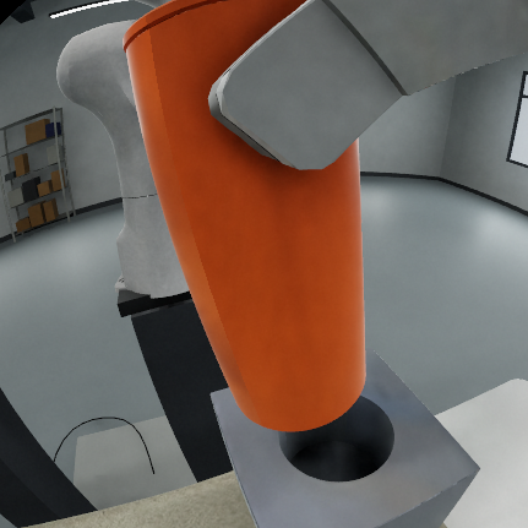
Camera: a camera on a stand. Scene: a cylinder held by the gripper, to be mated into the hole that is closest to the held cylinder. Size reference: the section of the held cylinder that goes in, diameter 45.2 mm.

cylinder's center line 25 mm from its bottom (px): (285, 317)
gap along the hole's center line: 34.8 mm
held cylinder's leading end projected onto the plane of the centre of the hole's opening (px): (300, 439)
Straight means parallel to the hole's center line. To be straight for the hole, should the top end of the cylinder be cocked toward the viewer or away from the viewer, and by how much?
Away from the viewer, 5°
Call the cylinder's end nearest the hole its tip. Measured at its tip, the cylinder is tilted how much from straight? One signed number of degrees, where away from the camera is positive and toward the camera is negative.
+5°
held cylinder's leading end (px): (298, 376)
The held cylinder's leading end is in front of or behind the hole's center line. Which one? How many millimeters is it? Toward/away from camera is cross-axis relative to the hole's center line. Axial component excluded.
4.8 mm in front
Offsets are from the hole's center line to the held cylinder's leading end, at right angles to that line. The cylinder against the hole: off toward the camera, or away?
toward the camera
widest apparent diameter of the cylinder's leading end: 133 px
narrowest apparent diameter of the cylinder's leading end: 97 px
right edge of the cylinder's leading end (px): (365, 373)
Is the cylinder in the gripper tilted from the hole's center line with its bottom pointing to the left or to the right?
right
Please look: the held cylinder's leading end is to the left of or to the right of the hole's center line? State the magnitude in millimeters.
15.0 mm left
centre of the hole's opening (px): (336, 431)
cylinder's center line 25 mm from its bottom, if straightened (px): (298, 313)
